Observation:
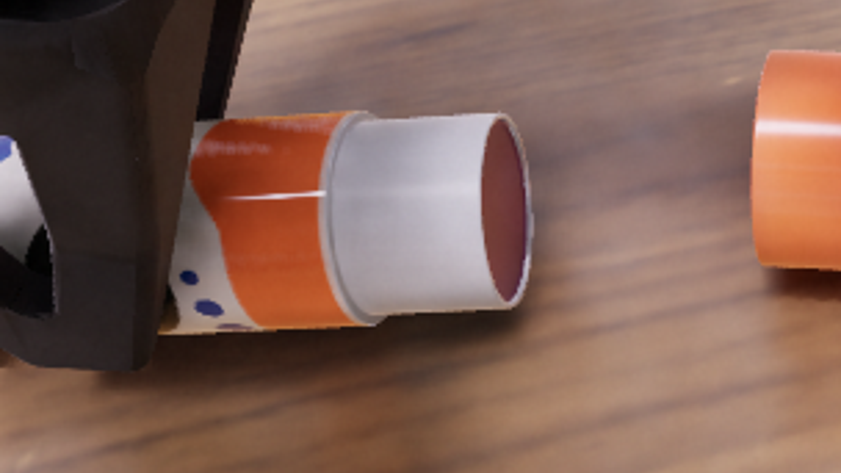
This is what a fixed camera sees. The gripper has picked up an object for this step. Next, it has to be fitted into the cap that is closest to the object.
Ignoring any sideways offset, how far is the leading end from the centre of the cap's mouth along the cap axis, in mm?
31.0 mm

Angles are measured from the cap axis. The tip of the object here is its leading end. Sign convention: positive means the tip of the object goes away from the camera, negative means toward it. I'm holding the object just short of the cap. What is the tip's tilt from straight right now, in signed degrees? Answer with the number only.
5.8

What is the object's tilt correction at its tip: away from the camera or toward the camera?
The tip needs 5.8° toward the camera.

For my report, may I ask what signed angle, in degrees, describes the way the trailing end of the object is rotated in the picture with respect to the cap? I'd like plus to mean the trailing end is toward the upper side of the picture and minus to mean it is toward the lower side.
-6.2°

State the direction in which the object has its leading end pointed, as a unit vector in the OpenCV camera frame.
[0.99, -0.06, -0.09]

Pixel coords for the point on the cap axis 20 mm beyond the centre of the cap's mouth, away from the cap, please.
[616, 150]

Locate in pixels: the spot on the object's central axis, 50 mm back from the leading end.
[127, 230]

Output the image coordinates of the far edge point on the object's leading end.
[532, 209]

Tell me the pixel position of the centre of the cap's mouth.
[768, 157]

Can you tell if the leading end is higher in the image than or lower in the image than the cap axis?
Lower

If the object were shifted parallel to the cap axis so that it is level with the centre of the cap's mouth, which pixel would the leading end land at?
[755, 224]

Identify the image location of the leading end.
[508, 210]

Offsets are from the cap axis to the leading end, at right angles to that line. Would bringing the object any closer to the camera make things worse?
Yes
